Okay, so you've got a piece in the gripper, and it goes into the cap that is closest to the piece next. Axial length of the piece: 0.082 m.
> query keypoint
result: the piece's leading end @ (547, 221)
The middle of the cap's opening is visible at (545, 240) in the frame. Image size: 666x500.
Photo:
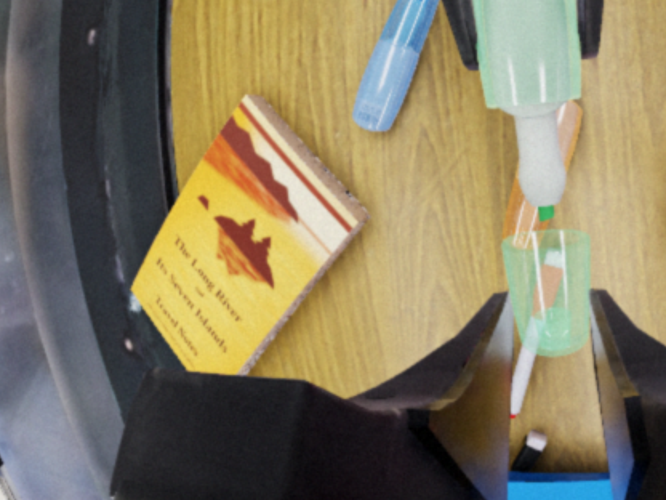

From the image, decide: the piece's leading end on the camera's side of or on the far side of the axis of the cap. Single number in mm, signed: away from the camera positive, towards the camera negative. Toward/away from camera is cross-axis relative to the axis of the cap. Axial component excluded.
2.0
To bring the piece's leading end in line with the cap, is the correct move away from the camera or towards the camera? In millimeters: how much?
towards, 2.0 mm
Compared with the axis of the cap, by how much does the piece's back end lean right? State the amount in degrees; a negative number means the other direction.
-2
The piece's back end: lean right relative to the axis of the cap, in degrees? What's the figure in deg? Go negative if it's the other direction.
-2
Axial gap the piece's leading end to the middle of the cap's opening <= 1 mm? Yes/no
no
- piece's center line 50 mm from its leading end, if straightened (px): (533, 39)
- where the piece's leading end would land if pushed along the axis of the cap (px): (548, 237)
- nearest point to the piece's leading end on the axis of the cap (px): (544, 224)
